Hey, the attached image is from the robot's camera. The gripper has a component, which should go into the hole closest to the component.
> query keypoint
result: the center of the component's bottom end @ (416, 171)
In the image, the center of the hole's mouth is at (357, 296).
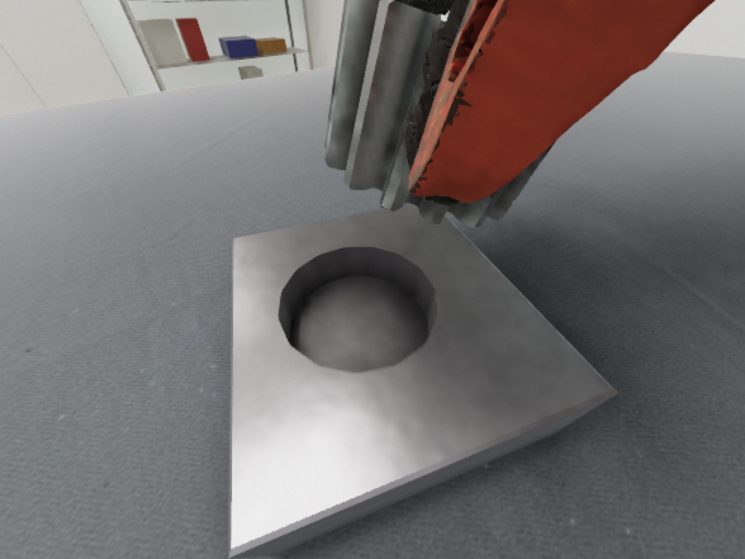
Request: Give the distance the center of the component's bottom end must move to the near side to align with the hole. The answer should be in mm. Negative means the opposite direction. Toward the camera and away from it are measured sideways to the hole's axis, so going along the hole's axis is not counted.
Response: +9
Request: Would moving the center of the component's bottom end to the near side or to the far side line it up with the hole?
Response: Near side
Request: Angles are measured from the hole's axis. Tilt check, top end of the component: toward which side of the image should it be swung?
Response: Left
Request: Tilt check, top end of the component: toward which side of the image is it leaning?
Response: Right
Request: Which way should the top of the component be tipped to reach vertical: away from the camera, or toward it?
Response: toward
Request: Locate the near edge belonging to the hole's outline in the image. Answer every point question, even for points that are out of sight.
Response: (348, 372)
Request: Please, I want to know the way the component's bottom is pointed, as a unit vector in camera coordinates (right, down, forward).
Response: [-0.23, 0.71, 0.67]
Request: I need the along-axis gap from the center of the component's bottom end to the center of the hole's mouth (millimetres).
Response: 35 mm
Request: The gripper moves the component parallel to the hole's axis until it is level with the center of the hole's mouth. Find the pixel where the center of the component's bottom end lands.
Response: (403, 277)
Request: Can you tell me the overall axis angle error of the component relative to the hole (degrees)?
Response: 14.3 degrees
